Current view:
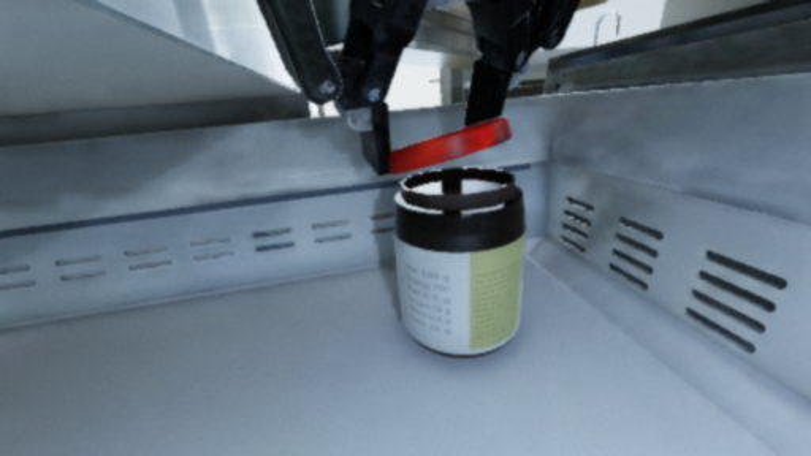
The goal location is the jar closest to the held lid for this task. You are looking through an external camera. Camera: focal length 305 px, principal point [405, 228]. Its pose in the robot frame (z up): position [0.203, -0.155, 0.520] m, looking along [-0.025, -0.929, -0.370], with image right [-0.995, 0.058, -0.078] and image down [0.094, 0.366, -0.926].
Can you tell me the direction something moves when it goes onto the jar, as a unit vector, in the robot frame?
[0.00, 0.00, -1.00]
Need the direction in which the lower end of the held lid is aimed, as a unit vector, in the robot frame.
[-0.21, 0.13, -0.97]
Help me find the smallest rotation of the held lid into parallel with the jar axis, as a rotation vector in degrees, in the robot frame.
[-8, -12, 0]
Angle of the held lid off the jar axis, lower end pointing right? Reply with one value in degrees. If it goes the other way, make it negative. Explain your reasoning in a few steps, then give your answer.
Lower end at [448, 156]
10 mm back along its center line: [443, 136]
If it were straight, that would be at [447, 136]
The difference has a component of 4.6 px left
At about 1.99 px/mm, that's 4.6 / 1.99 = 2.3 mm
Its top leans asin(2.3 / 10) = 13° that way, so its lower end points right
Answer: 13
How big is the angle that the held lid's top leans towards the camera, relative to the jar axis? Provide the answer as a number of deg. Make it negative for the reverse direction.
-5
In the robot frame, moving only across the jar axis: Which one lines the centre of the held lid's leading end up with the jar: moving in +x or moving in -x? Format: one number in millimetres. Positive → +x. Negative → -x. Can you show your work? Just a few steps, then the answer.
Move right ≈ 3.9 mm, along [-0.98, 0.19, 0.00]
Move away from the camera ≈ -7.8 mm, along [-0.19, -0.98, 0.00]
x: 3.9 × -0.98 + -7.8 × -0.19 = -2.3 mm
Answer: -2.3
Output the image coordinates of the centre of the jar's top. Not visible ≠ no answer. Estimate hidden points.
[456, 178]
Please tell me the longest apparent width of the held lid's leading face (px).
128 px
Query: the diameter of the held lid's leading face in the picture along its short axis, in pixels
8 px
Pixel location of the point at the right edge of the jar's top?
[515, 175]
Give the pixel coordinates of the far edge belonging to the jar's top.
[455, 167]
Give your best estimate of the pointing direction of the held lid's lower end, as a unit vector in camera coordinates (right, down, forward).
[0.29, 0.93, 0.24]
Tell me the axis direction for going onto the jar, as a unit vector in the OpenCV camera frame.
[0.08, 0.93, 0.37]
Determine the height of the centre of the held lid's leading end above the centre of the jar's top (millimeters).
10.0 mm
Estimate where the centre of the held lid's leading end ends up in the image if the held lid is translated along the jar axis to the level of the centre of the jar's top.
[448, 175]
